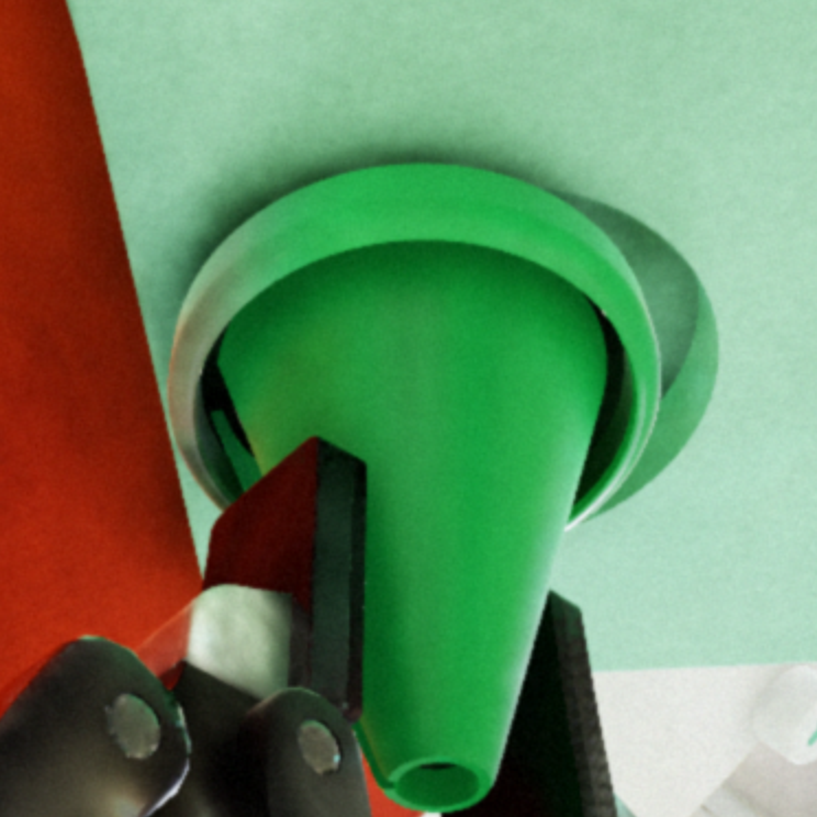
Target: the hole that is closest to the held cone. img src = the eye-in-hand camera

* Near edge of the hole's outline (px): (459, 188)
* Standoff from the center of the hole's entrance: 4.3 mm
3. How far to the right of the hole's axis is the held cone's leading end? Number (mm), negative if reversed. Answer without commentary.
-10.0
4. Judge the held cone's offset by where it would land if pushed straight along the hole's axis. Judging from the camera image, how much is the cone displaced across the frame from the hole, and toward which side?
10.0 mm toward the left
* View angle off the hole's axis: 41°
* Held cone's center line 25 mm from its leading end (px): (417, 491)
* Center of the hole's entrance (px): (478, 390)
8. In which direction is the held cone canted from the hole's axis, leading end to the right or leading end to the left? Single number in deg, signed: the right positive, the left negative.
0
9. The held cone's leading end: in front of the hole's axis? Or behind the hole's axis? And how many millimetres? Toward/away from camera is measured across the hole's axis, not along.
In front, 8.9 mm
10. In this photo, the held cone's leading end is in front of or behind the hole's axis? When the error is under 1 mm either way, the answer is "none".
In front
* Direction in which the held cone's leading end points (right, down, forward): [0.02, -0.68, 0.73]
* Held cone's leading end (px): (409, 372)
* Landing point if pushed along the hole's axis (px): (407, 354)
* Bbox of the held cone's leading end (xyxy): [175, 161, 648, 533]
